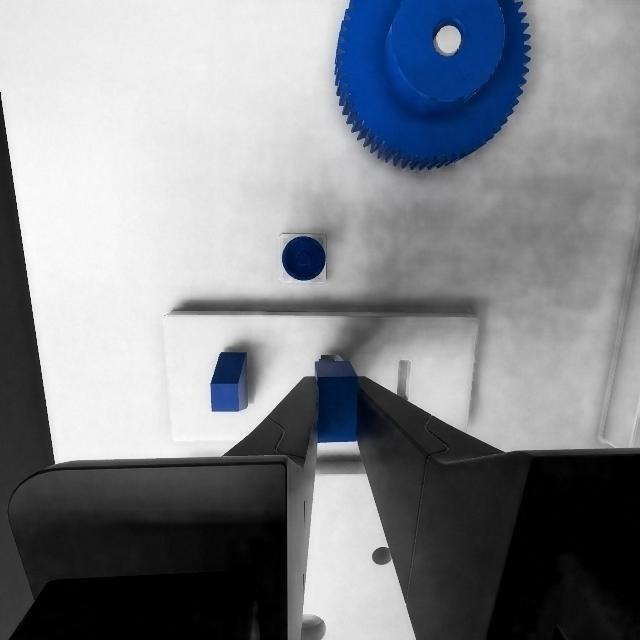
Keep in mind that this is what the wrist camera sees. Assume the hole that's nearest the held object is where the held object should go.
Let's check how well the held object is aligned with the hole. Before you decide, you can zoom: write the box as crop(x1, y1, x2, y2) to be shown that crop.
crop(270, 310, 390, 430)
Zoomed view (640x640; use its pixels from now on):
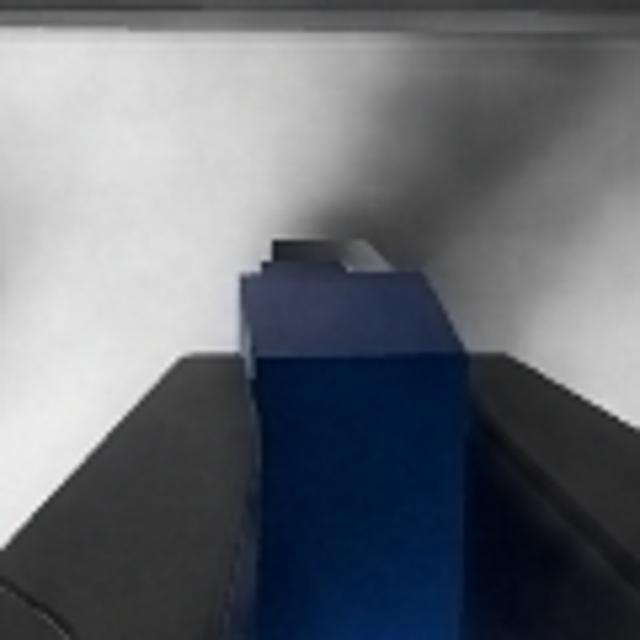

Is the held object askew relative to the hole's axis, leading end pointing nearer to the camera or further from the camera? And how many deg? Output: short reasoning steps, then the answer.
If it were straight, the held object would be seen about 22° from end-on
It's seen about 20° from end-on
Its rear end leans 22 - 20 = 2° nearer to the camera, so its leading end points further from the camera
So: 2° further

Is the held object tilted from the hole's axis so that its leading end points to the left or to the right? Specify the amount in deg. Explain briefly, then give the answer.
Leading end at [315, 373]
20 mm back along its center line: [347, 488]
If it were straight, that would be at [341, 496]
The difference has a component of 7.6 px to the right
At about 16.8 px/mm, that's 7.6 / 16.8 = 0.5 mm
Its rear end leans asin(0.5 / 20) = 1° that way, so its leading end points to the left
So: 1° left

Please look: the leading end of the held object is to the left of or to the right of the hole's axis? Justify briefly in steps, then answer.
Leading end at [315, 373], hole at [341, 365]
Gap along the axis ≈ 1.3 mm
Pushed straight in, it lands at [314, 367]
Its miss has a component of 26.5 px to the left
Scale that way ≈ 14.04 px/mm
Offset = 26.5 / 14.04 = 1.9 mm
So: left

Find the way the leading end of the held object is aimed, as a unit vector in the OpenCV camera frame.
[-0.07, -0.17, 0.98]

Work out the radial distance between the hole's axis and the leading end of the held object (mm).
1.9
